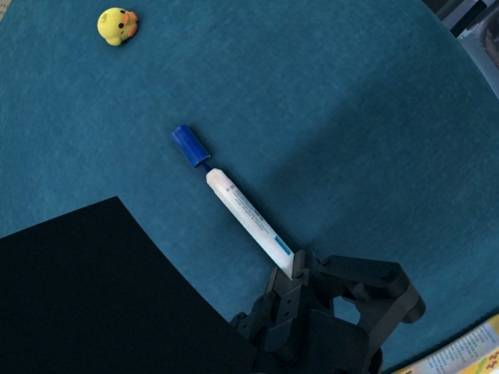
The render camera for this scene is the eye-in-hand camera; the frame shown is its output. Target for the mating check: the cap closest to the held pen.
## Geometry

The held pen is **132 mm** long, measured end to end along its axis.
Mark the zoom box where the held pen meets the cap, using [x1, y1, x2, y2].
[160, 130, 260, 230]
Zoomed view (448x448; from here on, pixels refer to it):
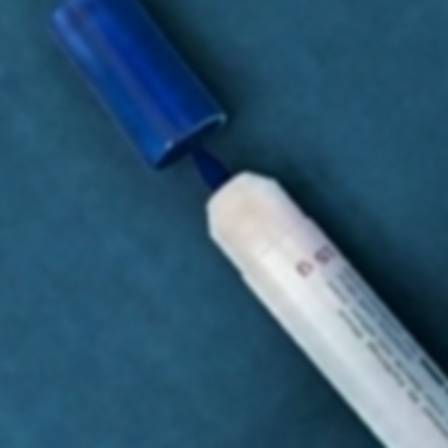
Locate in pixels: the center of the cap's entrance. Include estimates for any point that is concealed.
[188, 144]
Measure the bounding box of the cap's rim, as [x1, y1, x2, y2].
[154, 117, 222, 171]
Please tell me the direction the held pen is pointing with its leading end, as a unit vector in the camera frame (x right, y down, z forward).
[-0.65, -0.76, 0.02]
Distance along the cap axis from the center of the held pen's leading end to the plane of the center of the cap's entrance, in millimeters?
1.8 mm
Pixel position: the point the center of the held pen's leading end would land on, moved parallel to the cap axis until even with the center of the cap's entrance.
[188, 141]
